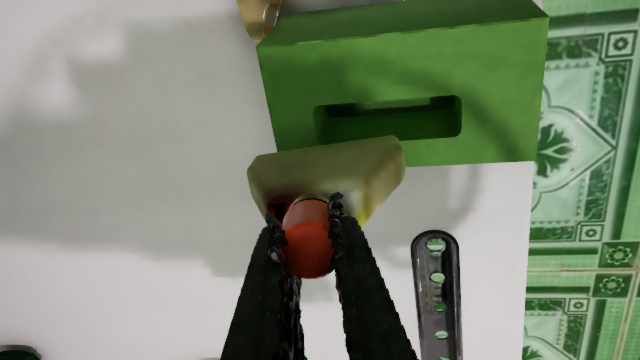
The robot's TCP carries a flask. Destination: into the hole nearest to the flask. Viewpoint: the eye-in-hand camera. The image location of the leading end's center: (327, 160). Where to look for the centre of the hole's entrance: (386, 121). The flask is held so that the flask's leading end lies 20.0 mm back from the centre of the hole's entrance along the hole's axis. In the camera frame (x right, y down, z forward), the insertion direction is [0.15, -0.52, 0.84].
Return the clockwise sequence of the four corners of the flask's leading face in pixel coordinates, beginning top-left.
(254, 154), (397, 133), (401, 167), (262, 187)

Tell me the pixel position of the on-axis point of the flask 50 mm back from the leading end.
(306, 231)

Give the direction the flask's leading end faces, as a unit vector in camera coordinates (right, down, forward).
[0.10, -0.32, 0.94]

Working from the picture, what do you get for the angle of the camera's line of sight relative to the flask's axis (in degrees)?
17°

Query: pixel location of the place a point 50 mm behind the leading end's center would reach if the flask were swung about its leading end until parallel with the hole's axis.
(295, 277)

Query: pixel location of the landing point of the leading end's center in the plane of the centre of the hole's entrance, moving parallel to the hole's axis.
(335, 131)

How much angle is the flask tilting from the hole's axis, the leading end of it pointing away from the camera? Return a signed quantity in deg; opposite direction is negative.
13

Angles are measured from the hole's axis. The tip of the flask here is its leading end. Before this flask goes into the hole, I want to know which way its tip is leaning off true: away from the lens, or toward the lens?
Away from the lens

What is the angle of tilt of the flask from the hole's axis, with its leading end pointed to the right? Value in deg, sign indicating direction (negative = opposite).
-1

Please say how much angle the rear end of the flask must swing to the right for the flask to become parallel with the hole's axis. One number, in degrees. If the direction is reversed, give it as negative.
-1

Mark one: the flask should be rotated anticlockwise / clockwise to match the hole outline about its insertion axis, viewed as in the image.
clockwise

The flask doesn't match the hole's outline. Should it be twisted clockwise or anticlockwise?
clockwise

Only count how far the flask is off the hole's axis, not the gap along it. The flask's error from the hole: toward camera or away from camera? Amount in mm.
Away from camera, 7 mm.

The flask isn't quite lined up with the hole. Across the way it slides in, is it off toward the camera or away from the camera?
away

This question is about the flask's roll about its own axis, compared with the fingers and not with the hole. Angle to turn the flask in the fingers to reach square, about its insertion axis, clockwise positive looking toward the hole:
+2°

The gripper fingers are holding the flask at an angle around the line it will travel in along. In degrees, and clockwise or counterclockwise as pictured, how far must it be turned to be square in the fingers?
2 degrees, clockwise
